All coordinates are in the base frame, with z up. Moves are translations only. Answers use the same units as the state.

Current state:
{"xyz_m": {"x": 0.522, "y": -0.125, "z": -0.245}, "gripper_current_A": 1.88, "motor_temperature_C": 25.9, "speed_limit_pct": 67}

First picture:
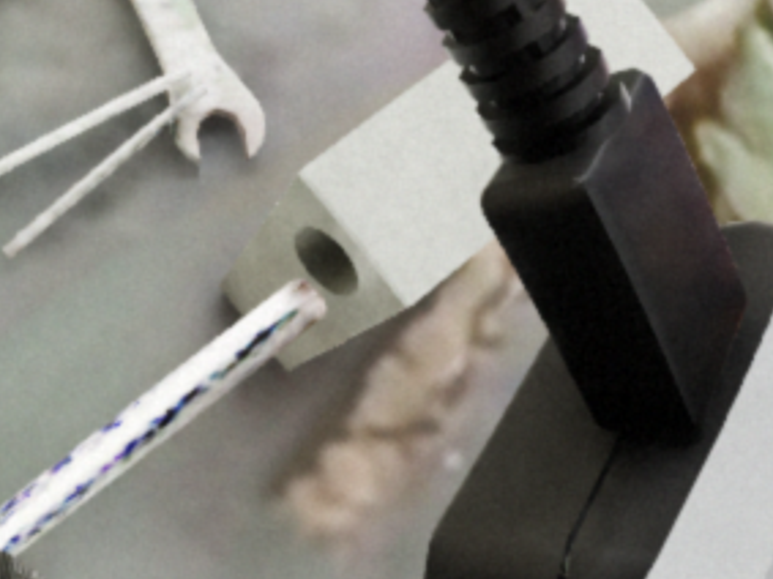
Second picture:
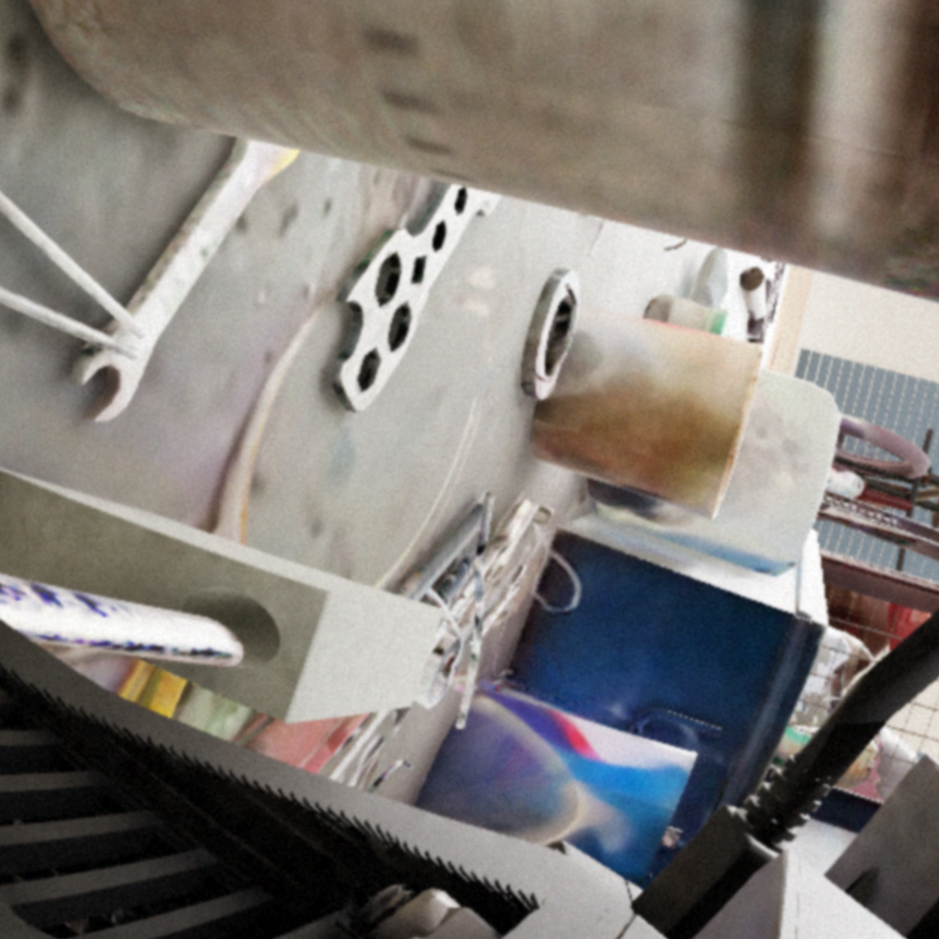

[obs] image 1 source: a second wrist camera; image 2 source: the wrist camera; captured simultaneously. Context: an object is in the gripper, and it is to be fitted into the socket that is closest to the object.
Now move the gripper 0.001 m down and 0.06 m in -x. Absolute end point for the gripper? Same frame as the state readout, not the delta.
{"x": 0.462, "y": -0.125, "z": -0.246}
